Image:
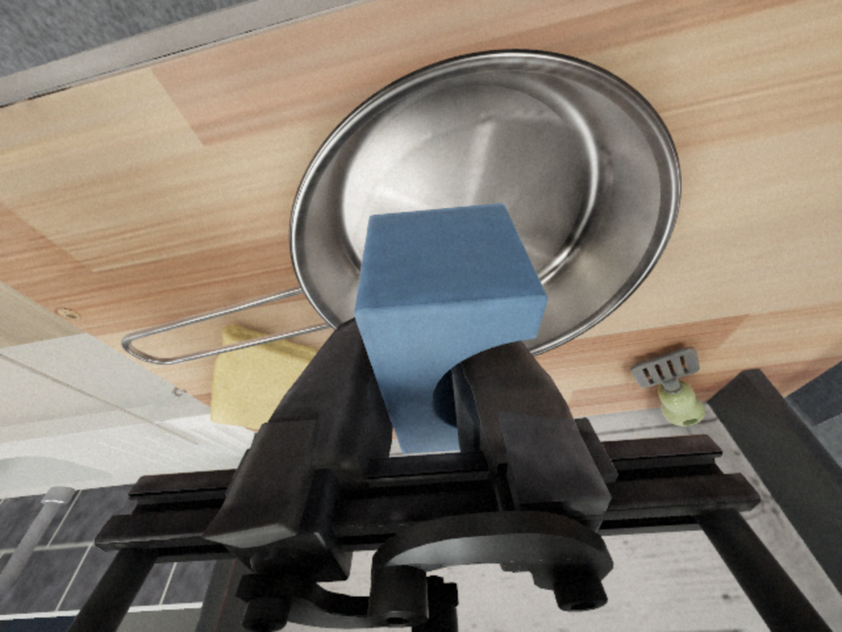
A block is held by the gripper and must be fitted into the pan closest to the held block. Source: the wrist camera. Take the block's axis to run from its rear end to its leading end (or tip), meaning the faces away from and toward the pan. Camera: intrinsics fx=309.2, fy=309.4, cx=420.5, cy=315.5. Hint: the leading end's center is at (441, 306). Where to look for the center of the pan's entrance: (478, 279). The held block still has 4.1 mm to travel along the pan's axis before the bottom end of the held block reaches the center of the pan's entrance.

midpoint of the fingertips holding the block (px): (418, 335)
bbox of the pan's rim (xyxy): [302, 71, 667, 367]
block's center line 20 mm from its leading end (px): (447, 364)
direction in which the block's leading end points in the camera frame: [-0.03, -0.73, 0.69]
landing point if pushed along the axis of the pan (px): (439, 296)
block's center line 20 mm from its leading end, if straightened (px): (448, 366)
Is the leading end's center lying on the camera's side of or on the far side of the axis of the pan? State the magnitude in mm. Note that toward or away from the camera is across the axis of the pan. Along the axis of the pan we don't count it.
4 mm to the far side
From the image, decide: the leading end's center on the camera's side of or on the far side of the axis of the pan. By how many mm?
4 mm to the far side
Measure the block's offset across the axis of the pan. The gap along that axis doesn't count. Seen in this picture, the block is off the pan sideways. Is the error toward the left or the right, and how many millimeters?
Toward the left, 12 mm
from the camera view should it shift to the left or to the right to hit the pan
to the right
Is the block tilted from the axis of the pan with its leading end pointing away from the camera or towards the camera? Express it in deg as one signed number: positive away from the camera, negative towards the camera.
+2
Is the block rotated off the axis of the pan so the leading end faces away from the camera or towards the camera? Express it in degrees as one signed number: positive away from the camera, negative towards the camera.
+2
